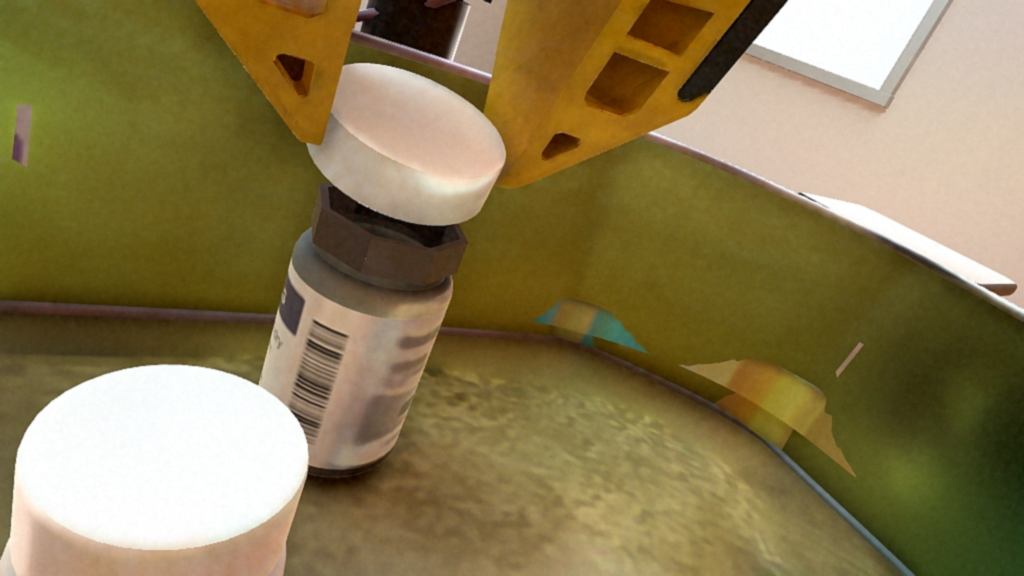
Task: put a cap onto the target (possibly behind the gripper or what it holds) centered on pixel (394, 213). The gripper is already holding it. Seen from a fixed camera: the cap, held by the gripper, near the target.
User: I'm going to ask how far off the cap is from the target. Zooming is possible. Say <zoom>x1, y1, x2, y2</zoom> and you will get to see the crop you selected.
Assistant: <zoom>230, 60, 520, 350</zoom>
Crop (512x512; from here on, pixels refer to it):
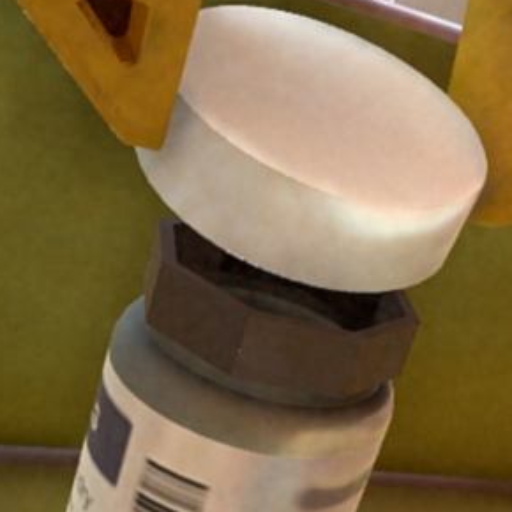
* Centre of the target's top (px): (290, 270)
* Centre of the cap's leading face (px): (299, 187)
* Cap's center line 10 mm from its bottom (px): (332, 104)
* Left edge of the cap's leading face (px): (139, 121)
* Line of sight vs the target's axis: 69°
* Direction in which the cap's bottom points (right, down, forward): [-0.43, 0.69, 0.58]
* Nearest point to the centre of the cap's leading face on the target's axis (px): (311, 208)
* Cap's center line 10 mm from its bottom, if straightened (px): (328, 93)
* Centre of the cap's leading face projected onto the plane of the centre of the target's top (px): (280, 247)

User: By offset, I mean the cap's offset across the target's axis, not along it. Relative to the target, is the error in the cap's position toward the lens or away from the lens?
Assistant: Away from the lens

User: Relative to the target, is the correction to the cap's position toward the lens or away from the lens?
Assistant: Toward the lens

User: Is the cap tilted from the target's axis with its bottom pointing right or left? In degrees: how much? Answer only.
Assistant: Left, 4°

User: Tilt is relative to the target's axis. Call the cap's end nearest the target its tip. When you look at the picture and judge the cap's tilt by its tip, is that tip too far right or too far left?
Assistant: The tip is too far left.

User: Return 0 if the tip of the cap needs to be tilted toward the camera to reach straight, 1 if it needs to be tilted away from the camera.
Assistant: 0

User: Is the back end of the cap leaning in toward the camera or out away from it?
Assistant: toward

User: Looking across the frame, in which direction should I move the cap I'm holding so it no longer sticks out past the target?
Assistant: To the right.

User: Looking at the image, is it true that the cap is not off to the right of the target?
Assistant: Yes
